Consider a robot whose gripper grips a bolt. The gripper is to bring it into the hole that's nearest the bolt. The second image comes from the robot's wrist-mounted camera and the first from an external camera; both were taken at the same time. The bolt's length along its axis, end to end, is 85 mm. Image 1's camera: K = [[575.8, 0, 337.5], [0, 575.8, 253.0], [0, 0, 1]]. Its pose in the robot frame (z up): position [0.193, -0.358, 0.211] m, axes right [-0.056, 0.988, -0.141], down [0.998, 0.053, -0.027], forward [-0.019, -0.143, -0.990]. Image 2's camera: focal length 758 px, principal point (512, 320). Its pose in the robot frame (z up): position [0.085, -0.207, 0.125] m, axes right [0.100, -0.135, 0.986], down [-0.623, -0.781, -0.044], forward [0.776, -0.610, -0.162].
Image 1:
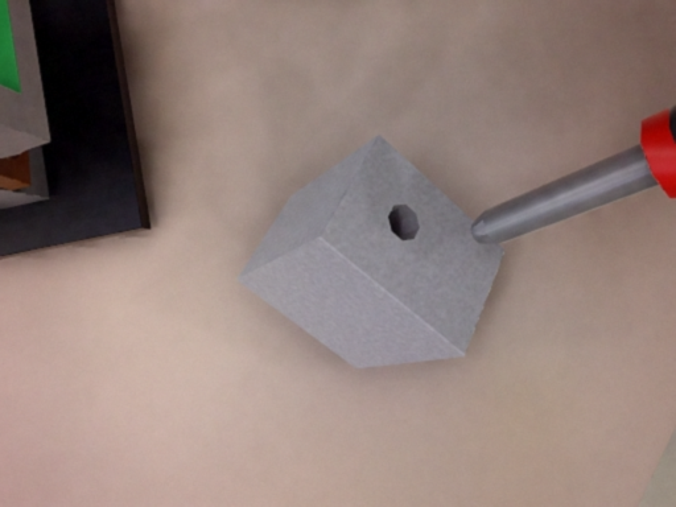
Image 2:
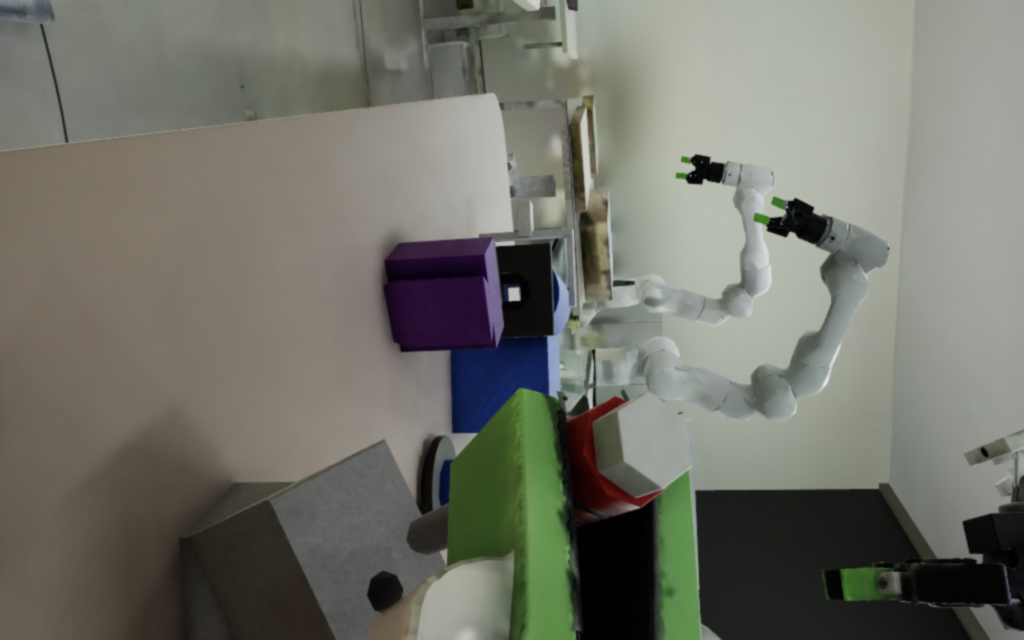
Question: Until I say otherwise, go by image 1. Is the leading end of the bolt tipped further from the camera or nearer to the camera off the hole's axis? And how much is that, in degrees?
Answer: nearer, 11°
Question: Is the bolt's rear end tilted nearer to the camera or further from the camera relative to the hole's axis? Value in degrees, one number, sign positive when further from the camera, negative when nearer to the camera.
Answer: +11
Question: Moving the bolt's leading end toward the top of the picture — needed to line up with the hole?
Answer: yes
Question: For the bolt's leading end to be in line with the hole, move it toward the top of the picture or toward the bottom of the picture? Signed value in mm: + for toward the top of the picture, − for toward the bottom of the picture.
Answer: +9.1
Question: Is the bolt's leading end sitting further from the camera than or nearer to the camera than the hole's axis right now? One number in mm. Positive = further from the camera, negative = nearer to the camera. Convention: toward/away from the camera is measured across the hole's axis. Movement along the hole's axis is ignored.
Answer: +3.5
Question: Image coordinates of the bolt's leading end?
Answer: (476, 233)
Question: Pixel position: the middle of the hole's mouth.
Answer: (404, 222)
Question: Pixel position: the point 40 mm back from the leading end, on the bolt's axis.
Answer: (654, 162)
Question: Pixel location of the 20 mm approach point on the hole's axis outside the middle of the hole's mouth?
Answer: (457, 198)
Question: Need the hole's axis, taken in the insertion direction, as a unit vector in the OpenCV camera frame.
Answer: [-0.51, 0.23, 0.83]
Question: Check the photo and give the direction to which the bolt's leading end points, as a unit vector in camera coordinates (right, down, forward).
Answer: [-0.64, 0.30, 0.71]
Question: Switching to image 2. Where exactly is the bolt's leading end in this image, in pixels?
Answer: (416, 538)
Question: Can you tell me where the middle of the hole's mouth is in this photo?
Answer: (385, 592)
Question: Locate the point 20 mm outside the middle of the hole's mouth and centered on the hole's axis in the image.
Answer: (433, 581)
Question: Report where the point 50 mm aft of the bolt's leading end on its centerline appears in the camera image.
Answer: (527, 492)
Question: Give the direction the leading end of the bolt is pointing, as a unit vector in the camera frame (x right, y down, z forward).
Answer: [-0.48, 0.39, 0.79]
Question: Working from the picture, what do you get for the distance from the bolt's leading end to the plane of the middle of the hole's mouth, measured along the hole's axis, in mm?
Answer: 18.1 mm
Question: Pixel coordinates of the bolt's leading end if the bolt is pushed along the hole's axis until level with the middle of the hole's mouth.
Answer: (375, 551)
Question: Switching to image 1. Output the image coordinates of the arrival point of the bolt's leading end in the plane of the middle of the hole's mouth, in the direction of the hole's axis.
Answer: (426, 251)
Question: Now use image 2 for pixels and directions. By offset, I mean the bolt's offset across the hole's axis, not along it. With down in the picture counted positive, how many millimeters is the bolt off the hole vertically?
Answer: -9.7 mm
